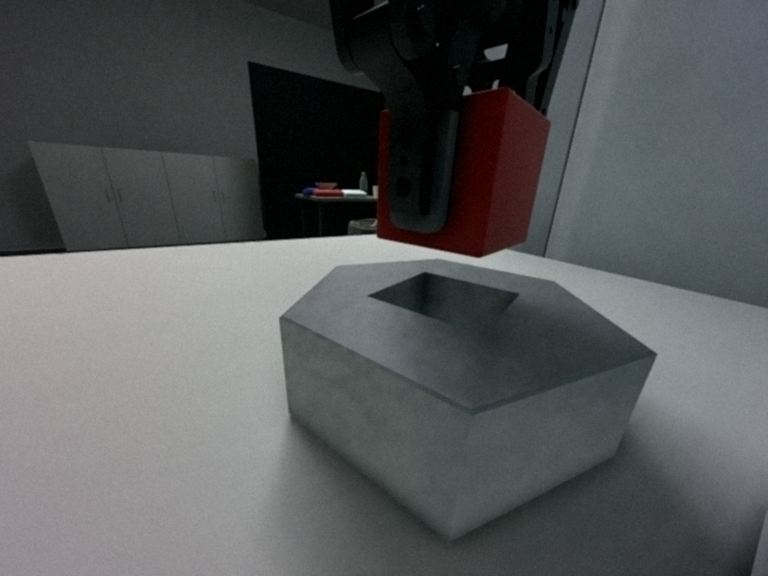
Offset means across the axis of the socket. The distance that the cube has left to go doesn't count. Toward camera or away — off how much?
6.3 mm away from the camera.
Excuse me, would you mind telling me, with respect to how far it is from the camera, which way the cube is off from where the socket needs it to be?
Too far from the camera
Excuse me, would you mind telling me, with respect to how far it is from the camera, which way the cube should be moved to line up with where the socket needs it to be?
Nearer the camera
